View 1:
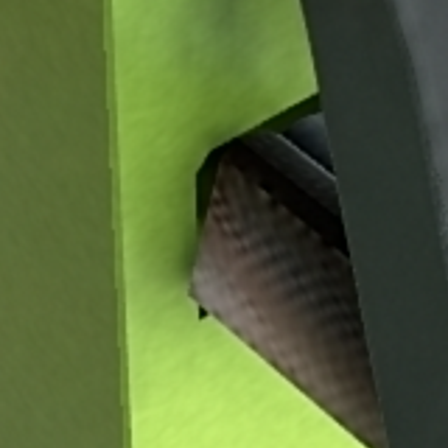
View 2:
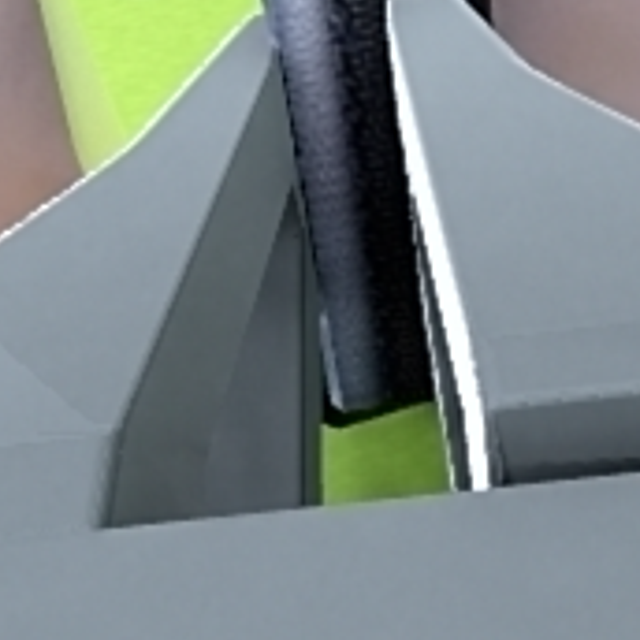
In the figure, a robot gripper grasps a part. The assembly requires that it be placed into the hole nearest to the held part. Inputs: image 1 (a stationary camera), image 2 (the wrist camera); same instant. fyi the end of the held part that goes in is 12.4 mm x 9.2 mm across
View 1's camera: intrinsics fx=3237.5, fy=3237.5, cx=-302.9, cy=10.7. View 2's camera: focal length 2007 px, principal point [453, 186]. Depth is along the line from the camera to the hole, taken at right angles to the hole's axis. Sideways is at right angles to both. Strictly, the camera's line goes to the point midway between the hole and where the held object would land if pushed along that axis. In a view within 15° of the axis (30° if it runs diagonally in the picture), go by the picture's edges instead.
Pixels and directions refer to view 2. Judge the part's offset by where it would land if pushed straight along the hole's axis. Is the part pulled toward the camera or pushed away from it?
pulled
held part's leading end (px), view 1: [263, 201]
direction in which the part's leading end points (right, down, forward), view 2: [0.08, 0.78, 0.62]
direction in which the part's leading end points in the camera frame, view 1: [-0.53, -0.50, 0.68]
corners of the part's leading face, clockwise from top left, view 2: [330, 316], [437, 305], [444, 401], [331, 412]
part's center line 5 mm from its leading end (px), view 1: [316, 245]
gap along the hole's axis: 1.2 mm
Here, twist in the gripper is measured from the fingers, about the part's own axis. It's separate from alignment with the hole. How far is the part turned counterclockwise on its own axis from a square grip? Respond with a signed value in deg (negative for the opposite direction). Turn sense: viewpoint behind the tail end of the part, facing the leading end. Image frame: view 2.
0
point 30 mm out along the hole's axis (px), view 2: [322, 64]
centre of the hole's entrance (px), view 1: [269, 201]
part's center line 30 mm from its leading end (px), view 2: [343, 65]
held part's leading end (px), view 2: [386, 357]
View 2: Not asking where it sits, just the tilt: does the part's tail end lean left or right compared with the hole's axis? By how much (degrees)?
left, 1°
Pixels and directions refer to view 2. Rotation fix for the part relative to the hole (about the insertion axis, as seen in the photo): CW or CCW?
CCW
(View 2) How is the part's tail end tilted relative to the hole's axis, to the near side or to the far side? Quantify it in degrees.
near side, 1°
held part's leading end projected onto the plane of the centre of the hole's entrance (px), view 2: [387, 367]
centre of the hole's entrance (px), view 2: [364, 359]
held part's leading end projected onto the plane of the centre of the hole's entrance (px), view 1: [251, 190]
